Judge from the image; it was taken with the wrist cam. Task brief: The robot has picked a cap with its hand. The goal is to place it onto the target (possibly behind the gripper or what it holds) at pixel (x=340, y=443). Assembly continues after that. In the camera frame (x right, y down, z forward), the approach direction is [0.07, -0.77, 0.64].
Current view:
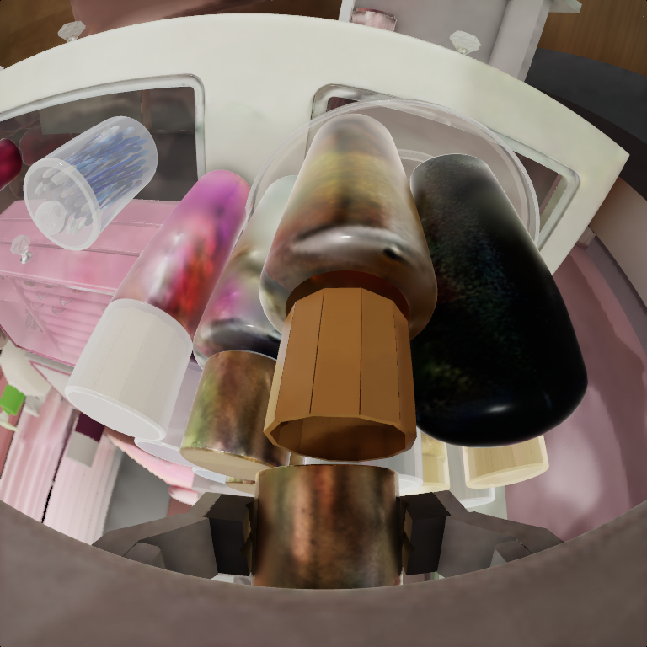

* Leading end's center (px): (327, 478)
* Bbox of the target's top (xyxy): [264, 414, 415, 462]
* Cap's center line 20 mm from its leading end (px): (327, 547)
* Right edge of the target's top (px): (415, 445)
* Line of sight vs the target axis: 72°
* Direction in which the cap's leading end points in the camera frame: [0.00, -0.78, 0.62]
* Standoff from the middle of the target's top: 0.40 cm
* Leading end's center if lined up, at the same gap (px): (339, 460)
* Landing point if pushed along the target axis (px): (328, 465)
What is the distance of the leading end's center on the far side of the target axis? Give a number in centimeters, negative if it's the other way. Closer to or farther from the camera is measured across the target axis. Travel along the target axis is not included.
2.19
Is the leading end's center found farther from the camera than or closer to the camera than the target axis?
Farther
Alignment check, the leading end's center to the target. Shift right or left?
Right
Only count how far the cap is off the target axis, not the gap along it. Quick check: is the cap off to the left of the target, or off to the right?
It's off to the left.
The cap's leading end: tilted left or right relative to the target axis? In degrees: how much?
4° left
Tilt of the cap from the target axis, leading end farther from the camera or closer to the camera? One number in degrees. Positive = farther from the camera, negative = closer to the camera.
-1
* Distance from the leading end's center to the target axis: 2.20 cm
